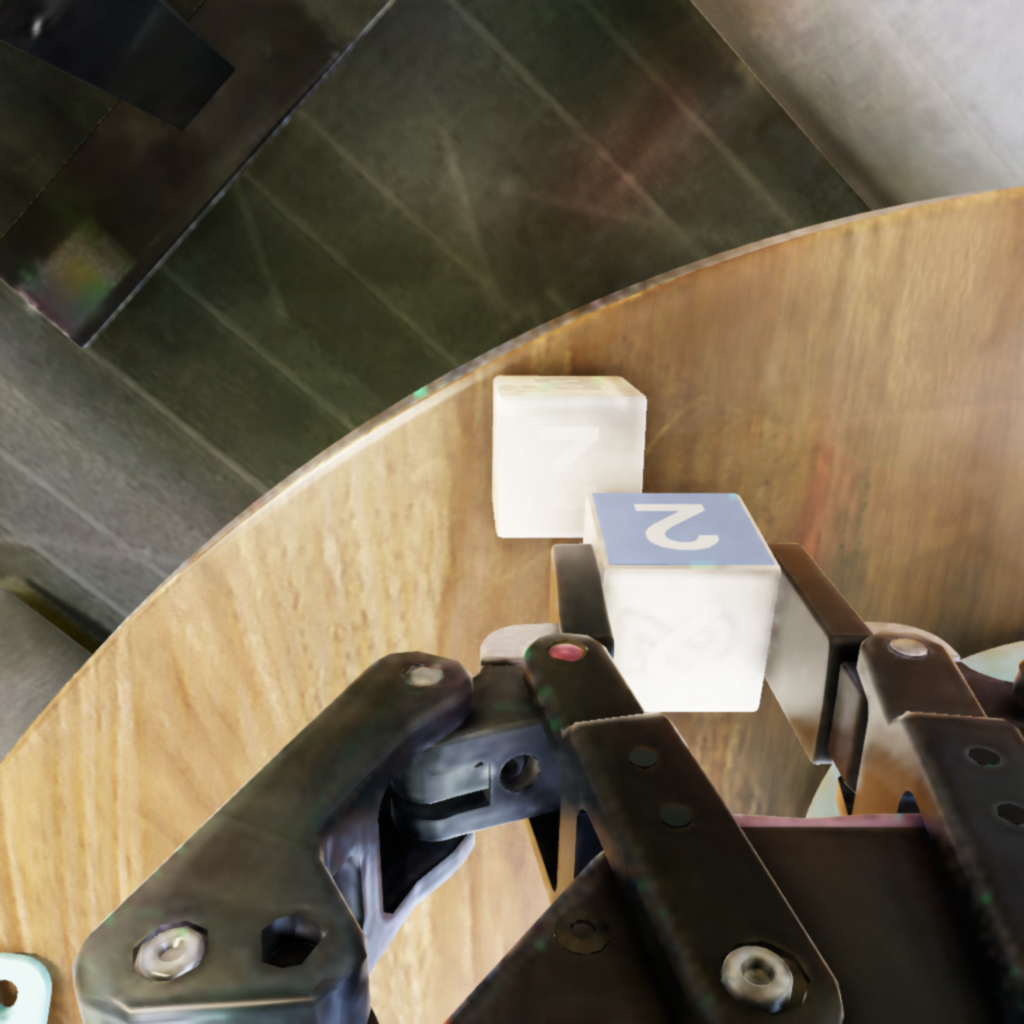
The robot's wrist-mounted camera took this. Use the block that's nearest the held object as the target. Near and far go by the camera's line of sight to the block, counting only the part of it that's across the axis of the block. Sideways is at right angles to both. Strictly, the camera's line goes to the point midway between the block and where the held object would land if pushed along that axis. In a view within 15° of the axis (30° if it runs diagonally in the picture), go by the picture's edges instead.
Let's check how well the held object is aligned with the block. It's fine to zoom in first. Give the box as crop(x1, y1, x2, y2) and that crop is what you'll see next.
crop(460, 370, 920, 830)
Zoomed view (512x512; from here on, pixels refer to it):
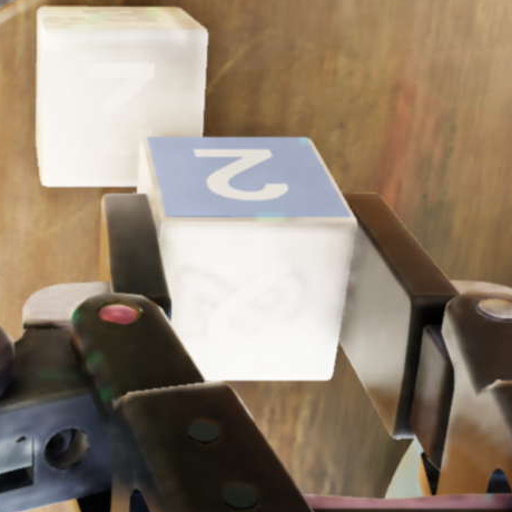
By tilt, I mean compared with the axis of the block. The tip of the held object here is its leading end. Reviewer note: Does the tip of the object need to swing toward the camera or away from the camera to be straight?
The tip needs to swing 9° away from the camera.
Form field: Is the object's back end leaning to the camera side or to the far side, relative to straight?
The back end leans 9° to the far side.
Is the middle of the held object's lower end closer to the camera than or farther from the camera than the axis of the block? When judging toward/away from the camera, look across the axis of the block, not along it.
Farther
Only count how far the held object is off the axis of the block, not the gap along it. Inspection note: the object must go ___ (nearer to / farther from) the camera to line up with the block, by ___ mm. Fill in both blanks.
Nearer to, 22.4 mm
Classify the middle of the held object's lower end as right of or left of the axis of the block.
Right
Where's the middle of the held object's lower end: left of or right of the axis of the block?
Right
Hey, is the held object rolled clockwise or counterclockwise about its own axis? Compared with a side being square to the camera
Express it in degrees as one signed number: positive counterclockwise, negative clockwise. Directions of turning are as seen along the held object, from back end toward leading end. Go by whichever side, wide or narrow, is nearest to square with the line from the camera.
-21
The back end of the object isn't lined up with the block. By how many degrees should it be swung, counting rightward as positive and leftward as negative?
+6°
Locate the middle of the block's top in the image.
(123, 109)
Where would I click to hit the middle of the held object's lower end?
(218, 210)
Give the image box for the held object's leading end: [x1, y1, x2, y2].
[130, 134, 311, 281]
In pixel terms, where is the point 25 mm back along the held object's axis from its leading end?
(244, 289)
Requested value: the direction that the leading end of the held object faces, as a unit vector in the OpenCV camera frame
[-0.03, -0.44, 0.90]
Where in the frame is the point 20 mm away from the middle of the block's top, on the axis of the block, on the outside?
(137, 137)
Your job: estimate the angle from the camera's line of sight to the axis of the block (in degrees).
14 degrees
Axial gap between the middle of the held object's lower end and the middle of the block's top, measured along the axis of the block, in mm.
Unclear from nearly end-on: probably 4 to 24 mm. A look from the side would settle it.
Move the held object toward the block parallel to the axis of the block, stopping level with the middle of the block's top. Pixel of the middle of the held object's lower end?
(209, 195)
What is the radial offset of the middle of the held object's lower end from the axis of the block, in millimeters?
23.1 mm
